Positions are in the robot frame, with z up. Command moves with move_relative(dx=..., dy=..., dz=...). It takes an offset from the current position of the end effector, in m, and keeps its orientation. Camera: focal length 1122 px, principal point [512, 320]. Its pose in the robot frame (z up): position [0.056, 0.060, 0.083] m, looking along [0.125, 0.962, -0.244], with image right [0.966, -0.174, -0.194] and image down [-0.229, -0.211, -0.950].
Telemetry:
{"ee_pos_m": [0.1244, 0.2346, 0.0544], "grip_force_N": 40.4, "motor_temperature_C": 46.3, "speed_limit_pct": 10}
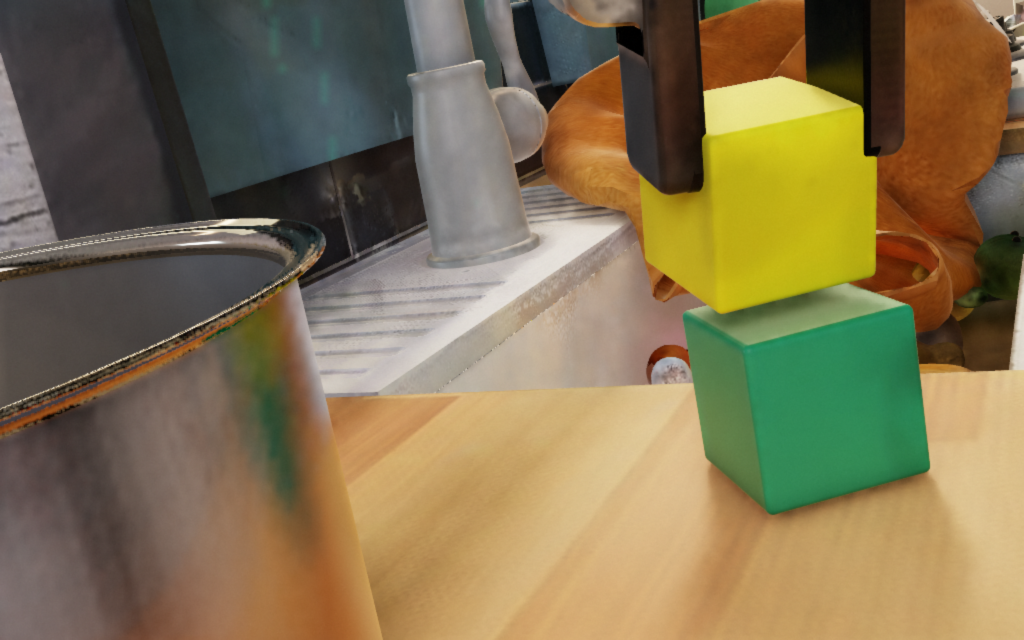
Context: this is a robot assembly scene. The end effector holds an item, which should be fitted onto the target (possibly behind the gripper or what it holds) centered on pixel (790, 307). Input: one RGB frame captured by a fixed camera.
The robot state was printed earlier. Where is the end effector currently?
[0.1244, 0.2346, 0.0544]

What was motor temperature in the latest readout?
46.3 C
